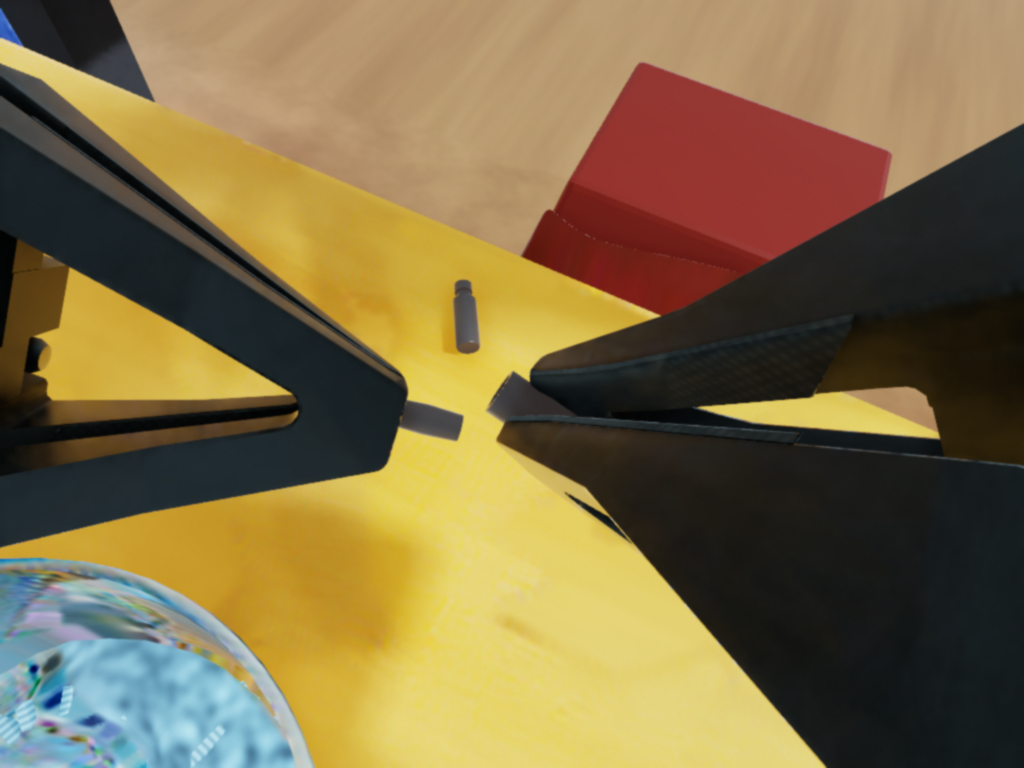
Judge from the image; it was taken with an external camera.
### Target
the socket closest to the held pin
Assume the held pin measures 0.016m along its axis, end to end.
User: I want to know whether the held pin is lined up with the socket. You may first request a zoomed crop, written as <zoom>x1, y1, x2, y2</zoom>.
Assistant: <zoom>380, 350, 580, 550</zoom>
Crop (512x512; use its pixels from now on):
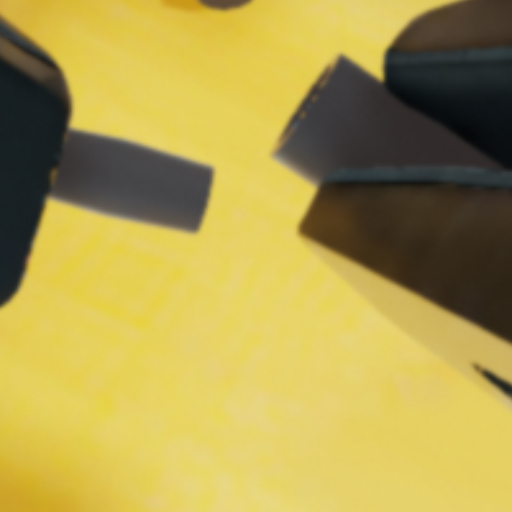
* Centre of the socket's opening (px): (304, 104)
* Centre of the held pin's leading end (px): (204, 200)
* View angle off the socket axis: 86 degrees
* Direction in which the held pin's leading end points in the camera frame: [0.95, 0.26, 0.17]
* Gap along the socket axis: 2 mm
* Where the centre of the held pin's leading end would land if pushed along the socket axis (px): (231, 217)
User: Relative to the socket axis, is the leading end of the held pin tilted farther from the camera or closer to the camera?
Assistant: Farther
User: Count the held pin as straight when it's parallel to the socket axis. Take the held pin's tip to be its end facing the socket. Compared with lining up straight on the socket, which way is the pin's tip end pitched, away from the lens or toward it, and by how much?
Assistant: Away from the lens, 5°
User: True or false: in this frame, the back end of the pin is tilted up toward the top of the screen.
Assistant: False
